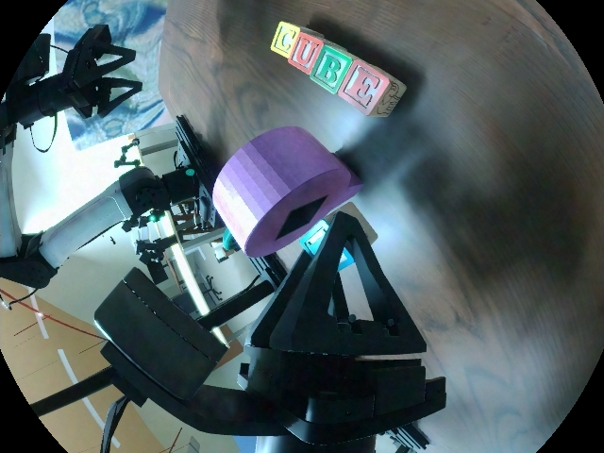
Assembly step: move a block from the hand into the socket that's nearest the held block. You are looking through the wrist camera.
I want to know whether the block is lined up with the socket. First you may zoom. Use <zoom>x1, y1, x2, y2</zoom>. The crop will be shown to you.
<zoom>230, 150, 390, 310</zoom>
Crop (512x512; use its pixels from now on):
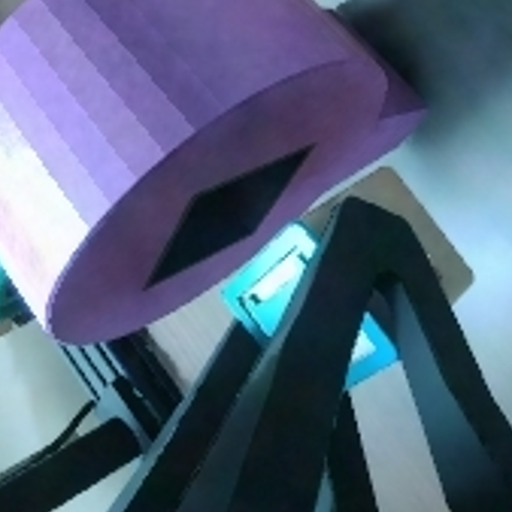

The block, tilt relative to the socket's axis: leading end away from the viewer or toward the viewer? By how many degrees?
toward, 8°

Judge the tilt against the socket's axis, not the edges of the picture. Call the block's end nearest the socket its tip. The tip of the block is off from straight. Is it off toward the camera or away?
toward

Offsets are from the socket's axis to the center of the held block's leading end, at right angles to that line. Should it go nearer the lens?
No

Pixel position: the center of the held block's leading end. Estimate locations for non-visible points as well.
(302, 226)

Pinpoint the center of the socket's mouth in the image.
(228, 218)

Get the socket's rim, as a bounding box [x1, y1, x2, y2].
[149, 149, 308, 285]

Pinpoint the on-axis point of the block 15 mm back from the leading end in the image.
(349, 287)

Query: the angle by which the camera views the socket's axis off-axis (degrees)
73°

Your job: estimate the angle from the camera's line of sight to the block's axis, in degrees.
85°

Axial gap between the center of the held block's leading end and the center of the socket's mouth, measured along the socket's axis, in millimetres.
12.5 mm

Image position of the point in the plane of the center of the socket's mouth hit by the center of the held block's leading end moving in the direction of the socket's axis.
(263, 179)
